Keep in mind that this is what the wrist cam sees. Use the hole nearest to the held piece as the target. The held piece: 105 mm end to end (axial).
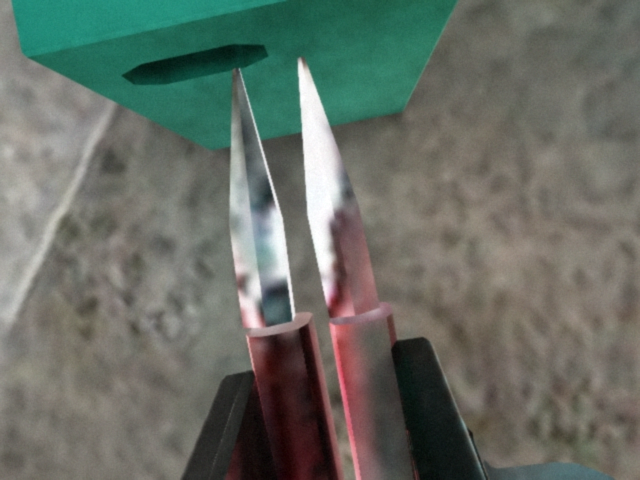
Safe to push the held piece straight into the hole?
No. Move the held piece 11.0 mm left and 1.2 mm toward the camera. Then slide it straight in.
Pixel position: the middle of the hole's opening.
[196, 65]
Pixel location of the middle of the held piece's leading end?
[267, 62]
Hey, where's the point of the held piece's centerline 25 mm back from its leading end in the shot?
[296, 218]
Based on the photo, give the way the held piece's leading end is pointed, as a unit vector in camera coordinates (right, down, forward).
[-0.18, -0.98, -0.04]
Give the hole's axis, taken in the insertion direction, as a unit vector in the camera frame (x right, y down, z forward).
[-0.18, -0.98, -0.03]
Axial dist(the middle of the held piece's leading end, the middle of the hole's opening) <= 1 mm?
yes
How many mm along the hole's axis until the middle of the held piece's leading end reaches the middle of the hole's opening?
0.7 mm
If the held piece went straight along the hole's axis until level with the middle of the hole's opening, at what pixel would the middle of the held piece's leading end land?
[267, 58]
